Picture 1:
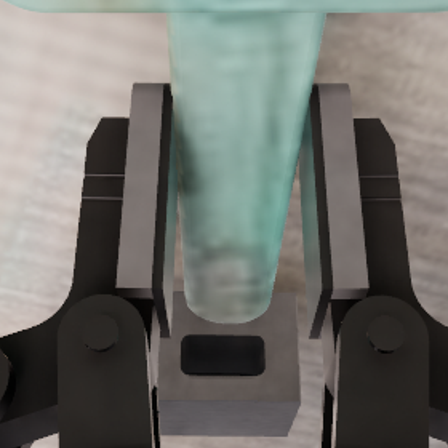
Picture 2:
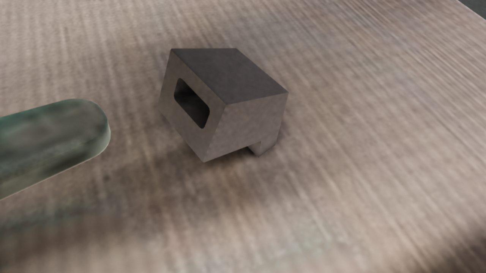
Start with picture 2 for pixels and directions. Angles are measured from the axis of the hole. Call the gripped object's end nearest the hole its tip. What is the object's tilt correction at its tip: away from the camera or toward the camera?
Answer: The tip needs 10° away from the camera.

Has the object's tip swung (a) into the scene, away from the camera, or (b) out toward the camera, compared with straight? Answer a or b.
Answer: b

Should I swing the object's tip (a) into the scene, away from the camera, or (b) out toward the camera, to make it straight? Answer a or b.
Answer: a

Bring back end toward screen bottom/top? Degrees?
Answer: Toward screen top, 10°

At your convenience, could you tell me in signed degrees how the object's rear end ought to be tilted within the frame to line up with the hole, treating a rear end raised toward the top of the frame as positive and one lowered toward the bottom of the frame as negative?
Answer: +10°
